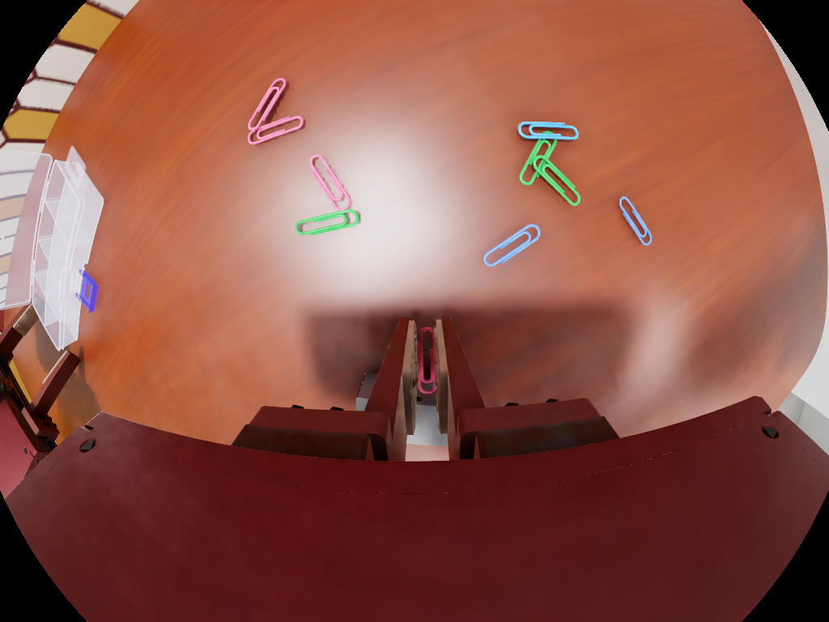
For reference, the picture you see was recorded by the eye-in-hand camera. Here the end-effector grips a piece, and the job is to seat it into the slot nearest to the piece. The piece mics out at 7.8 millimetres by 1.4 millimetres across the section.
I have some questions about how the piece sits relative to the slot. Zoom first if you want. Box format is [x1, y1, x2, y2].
[360, 290, 490, 420]
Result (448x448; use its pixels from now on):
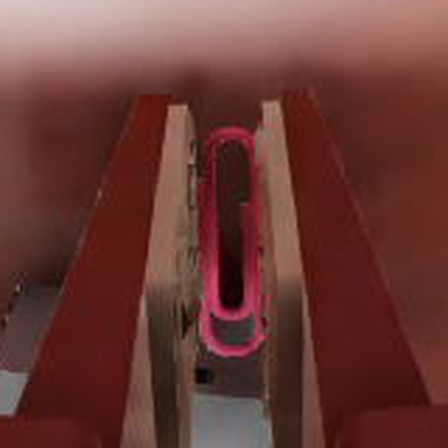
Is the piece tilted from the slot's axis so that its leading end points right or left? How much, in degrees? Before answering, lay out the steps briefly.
Leading end at (233, 357)
20 mm back along its center line: (228, 197)
If it were straight, that would be at (255, 204)
The difference has a component of 27.5 px left
At about 9.0 px/mm, that's 27.5 / 9.0 = 3.1 mm
Its back end leans asin(3.1 / 20) = 9° that way, so its leading end points right
Answer: right, 9°
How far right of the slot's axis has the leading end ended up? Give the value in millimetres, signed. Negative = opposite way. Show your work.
Leading end at (233, 357), slot at (170, 372)
Gap along the axis ≈ 3.2 mm
Pushed straight in, it lands at (229, 379)
Its miss has a component of 59.5 px right
Scale that way ≈ 8.4 px/mm
Offset = 59.5 / 8.4 = 7.1 mm
Answer: 7.1
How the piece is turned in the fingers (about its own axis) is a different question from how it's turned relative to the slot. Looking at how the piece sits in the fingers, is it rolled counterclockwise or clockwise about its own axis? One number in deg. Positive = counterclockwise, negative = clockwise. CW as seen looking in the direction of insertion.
1
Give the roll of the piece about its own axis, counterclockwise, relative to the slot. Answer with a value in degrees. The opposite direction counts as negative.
0
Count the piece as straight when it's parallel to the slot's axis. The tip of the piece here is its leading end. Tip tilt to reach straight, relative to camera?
5° away from the camera.
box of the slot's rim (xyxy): [131, 362, 210, 383]
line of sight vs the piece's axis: 64°
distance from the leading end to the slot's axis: 7.1 mm
